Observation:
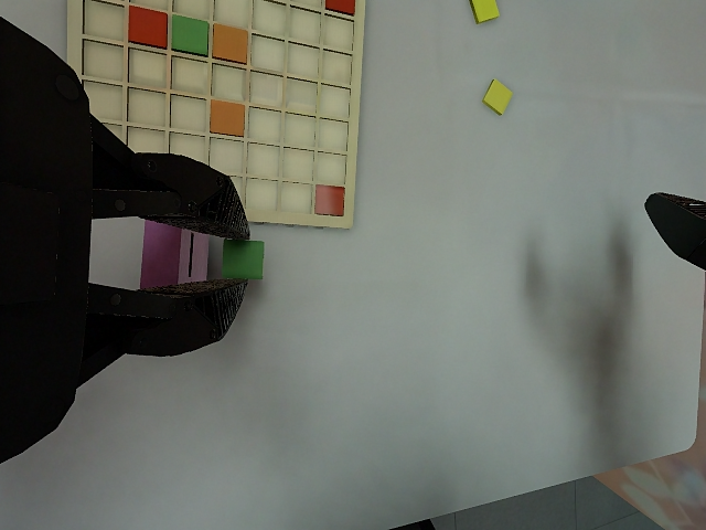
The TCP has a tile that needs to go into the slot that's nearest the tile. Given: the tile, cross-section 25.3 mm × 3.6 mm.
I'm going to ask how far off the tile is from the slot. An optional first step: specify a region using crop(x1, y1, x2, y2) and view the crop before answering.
crop(150, 180, 280, 310)
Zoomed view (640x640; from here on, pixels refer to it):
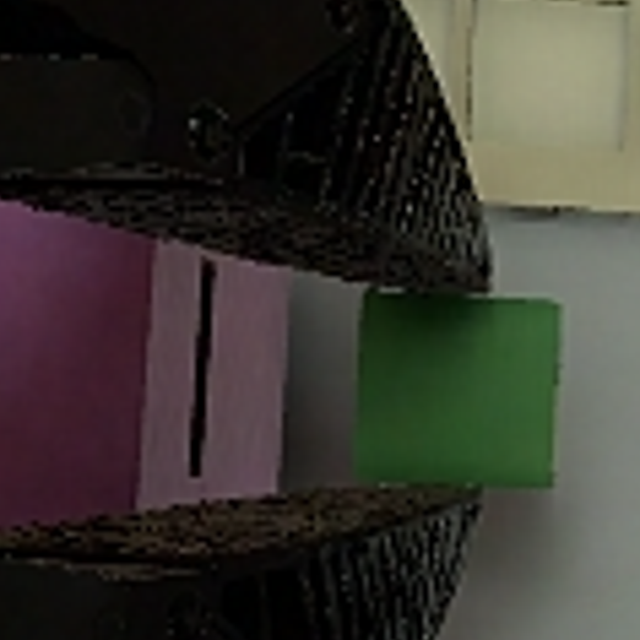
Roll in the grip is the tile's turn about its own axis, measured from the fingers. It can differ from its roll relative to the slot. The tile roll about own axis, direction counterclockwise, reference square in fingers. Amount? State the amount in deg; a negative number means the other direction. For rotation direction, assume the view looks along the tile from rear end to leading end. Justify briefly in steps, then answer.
Across its leading end, its midline runs from [356, 480] to [365, 289]
Square in the fingers, that would run from [355, 480] to [365, 289]
So it's rolled about 1° counterclockwise
Final answer: 1
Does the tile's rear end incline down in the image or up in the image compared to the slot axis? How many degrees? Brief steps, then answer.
Leading end at [360, 385]
20 mm back along its center line: [517, 393]
If it were straight, that would be at [518, 392]
The difference has a component of 0.9 px down in the image
At about 7.39 px/mm, that's 0.9 / 7.39 = 0.1 mm
Its rear end leans asin(0.1 / 20) = 0° that way
Final answer: 0°
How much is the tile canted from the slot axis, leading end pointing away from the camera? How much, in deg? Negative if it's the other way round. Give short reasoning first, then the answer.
If it were straight, the tile would be seen about 80° from end-on
It's seen about 76° from end-on
Its rear end leans 80 - 76 = 4° closer to the camera, so its leading end points farther from the camera
Final answer: 4
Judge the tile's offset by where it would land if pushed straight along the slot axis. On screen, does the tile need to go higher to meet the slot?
Yes
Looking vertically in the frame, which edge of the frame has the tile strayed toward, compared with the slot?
The bottom edge
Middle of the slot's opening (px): [202, 367]
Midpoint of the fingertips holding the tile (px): [453, 389]
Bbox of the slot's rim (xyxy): [189, 264, 214, 469]
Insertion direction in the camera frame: [-0.97, -0.04, -0.24]
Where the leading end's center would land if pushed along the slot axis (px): [176, 376]
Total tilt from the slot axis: 5°
